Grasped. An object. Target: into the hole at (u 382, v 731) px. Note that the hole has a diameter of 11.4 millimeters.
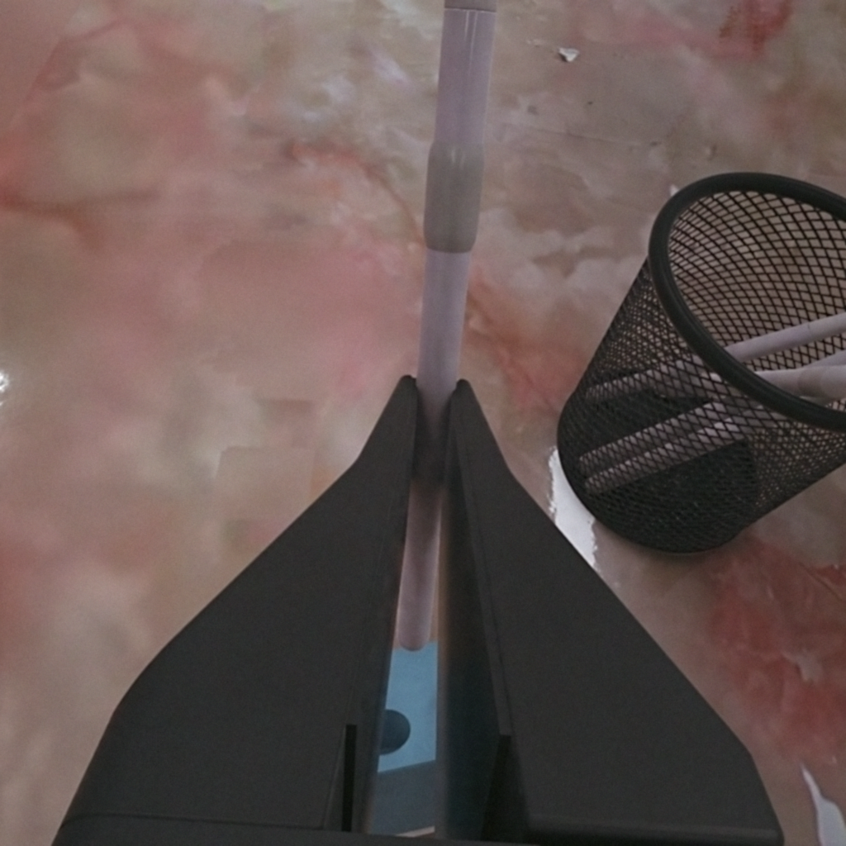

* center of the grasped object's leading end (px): (411, 647)
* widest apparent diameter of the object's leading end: 28 px
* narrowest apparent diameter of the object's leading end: 20 px
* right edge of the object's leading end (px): (425, 646)
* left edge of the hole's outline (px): (354, 736)
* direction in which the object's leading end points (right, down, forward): [-0.08, 0.89, 0.44]
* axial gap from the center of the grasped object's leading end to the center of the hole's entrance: 17.5 mm
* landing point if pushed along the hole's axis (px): (420, 712)
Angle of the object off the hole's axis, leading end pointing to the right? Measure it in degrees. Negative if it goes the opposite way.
-10
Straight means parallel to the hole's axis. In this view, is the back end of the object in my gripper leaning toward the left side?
No
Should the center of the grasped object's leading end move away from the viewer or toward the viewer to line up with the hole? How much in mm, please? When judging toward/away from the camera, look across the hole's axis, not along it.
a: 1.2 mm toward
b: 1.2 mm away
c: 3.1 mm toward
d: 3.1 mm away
c
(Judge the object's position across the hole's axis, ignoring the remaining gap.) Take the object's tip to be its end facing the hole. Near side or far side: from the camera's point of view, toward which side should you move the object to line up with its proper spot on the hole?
Near side
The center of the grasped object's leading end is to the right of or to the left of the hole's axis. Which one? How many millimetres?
8.2 mm right
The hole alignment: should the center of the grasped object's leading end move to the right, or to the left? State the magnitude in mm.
8.2 mm left
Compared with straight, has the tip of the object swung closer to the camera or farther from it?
farther
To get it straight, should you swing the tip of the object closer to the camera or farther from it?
closer
